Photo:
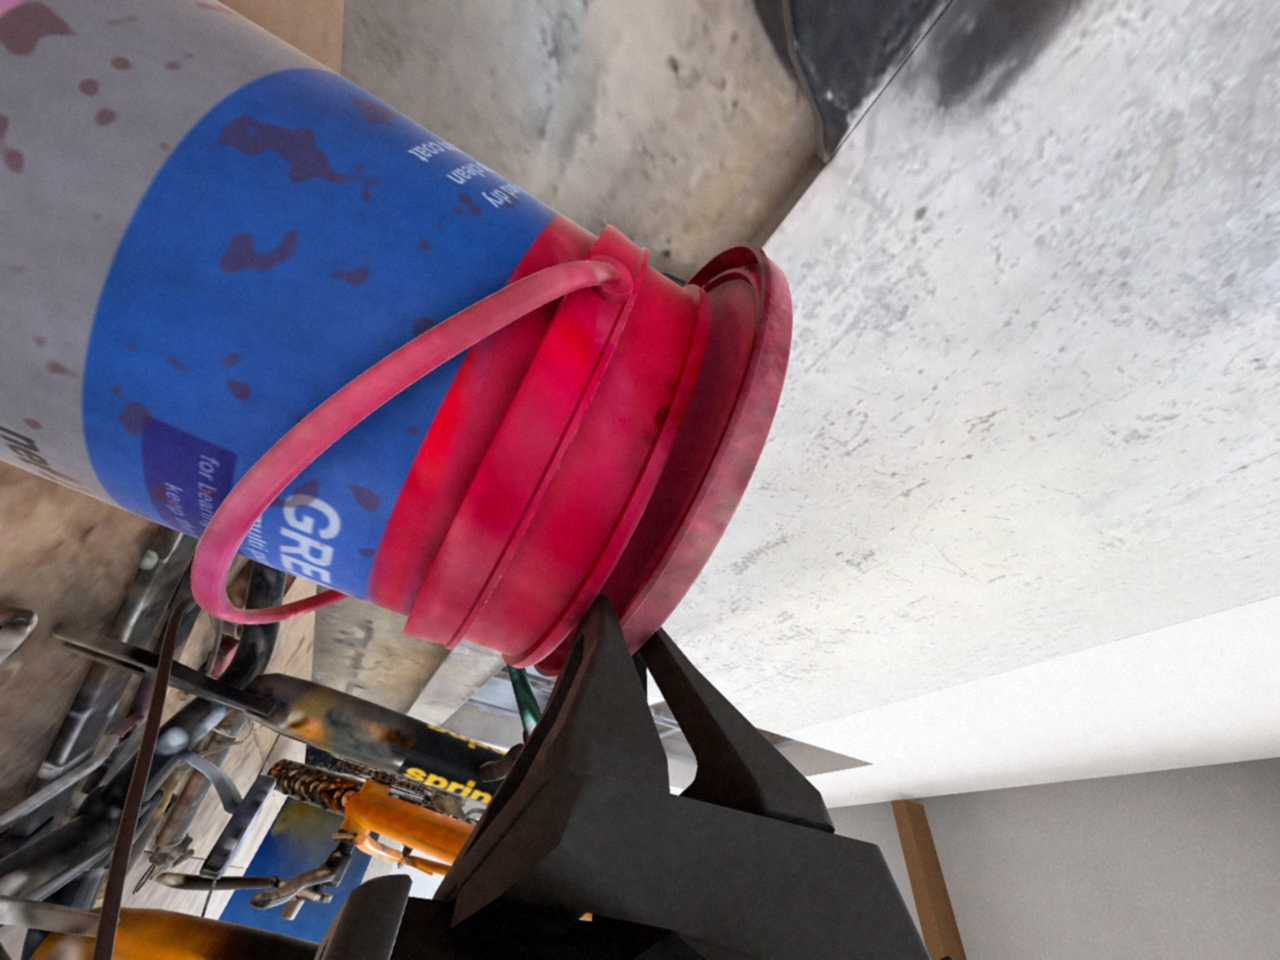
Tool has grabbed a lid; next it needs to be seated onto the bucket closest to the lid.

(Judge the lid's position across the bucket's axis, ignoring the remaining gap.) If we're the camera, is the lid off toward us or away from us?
toward us
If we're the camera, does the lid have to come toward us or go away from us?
away from us
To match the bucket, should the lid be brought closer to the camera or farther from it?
Farther
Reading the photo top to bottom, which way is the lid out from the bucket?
Toward the top
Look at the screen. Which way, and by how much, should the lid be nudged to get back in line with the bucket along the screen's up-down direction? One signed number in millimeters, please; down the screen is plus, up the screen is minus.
+15.2 mm
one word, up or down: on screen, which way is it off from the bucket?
up
